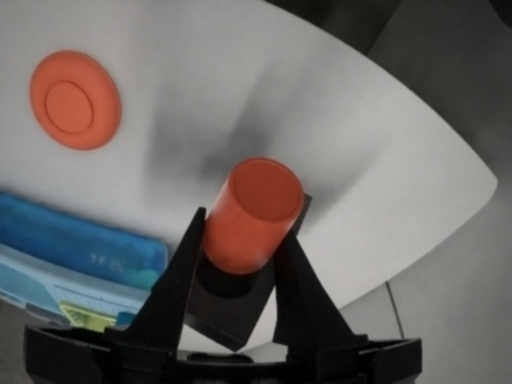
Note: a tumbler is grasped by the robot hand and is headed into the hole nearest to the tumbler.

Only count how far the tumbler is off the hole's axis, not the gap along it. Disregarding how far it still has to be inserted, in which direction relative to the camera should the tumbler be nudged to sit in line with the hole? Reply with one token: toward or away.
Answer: toward
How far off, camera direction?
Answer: 4.8 mm too far from the camera.
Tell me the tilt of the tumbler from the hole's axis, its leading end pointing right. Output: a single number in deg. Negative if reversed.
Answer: -3.9
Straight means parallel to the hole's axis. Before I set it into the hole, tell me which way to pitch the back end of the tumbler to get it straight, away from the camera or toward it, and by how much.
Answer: Away from the camera by 11.1°
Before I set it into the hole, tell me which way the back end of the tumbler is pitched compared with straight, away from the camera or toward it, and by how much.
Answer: Toward the camera by 11.1°
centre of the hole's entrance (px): [227, 267]
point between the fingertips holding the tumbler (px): [243, 214]
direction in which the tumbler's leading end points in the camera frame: [-0.27, 0.52, 0.81]
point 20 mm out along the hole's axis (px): [233, 252]
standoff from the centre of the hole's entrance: 2.71 cm
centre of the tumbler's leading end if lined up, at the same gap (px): [235, 245]
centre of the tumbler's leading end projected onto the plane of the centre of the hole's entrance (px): [229, 261]
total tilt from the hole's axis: 11.8 degrees
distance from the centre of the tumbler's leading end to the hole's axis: 0.48 cm
